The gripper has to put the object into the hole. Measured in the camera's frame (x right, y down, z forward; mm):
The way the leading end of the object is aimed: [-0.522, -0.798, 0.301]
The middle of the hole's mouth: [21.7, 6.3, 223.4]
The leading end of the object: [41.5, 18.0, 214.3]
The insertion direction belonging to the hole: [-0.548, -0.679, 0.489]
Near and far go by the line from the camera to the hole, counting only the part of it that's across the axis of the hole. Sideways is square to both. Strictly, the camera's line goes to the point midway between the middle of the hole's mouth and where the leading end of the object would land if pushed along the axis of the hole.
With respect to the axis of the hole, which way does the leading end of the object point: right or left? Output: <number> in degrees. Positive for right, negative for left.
6
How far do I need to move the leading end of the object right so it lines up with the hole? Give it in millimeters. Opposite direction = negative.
-7.9
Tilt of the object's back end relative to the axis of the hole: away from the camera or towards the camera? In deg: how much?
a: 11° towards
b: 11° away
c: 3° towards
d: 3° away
b
